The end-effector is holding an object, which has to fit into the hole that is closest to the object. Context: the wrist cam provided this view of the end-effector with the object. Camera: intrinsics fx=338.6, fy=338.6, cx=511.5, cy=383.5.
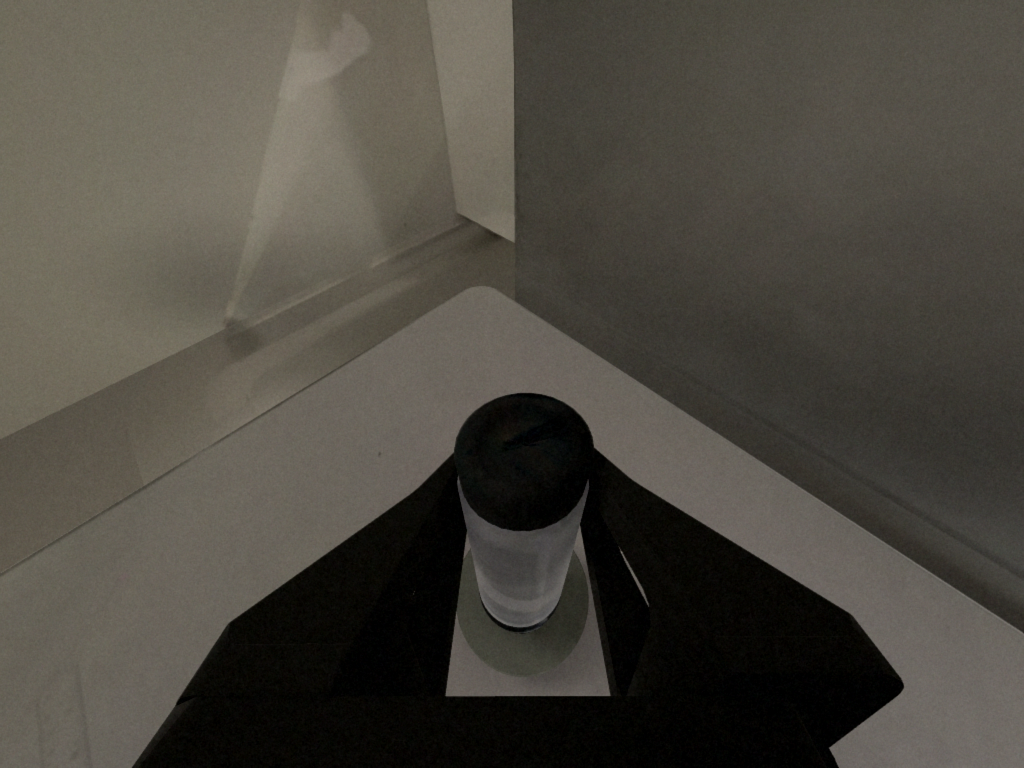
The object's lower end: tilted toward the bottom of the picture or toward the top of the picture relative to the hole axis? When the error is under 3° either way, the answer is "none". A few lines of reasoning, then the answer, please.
Lower end at [520, 583]
50 mm back along its center line: [516, 551]
If it were straight, that would be at [518, 569]
The difference has a component of 18.7 px toward the top of the picture
At about 2.67 px/mm, that's 18.7 / 2.67 = 7.0 mm
Its upper end leans asin(7.0 / 50) = 8° that way, so its lower end points toward the bottom of the picture
Final answer: Down
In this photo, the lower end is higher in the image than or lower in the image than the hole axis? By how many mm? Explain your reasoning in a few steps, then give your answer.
Lower end at [520, 583], hole at [521, 589]
Gap along the axis ≈ 37.2 mm
Pushed straight in, it lands at [521, 590]
Its miss has a component of 0.7 px toward the bottom of the picture
Scale that way ≈ 1.88 px/mm
Offset = 0.7 / 1.88 = 0.4 mm
Final answer: Lower, 0.4 mm
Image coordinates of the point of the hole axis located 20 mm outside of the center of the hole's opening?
[521, 586]
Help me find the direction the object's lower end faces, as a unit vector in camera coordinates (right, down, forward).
[0.05, 0.70, 0.72]
